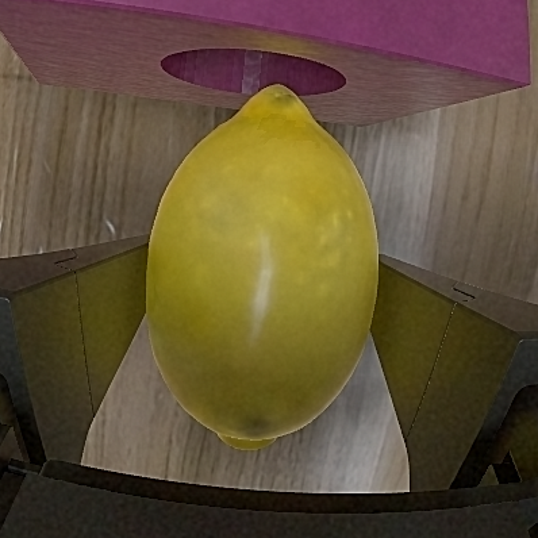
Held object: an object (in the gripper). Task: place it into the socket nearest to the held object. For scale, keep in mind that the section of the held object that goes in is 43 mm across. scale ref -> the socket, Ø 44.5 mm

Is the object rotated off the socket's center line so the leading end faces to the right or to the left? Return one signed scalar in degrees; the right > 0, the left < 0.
-1
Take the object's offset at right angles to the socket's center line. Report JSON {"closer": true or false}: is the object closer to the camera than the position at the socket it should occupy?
{"closer": false}
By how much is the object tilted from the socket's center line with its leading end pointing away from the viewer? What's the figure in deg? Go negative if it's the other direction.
-9
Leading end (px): [277, 84]
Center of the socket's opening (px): [252, 75]
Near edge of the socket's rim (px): [252, 49]
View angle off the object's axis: 86 degrees
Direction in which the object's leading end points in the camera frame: [0.08, -1.00, -0.04]
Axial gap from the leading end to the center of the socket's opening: 1 mm
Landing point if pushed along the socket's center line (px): [278, 80]
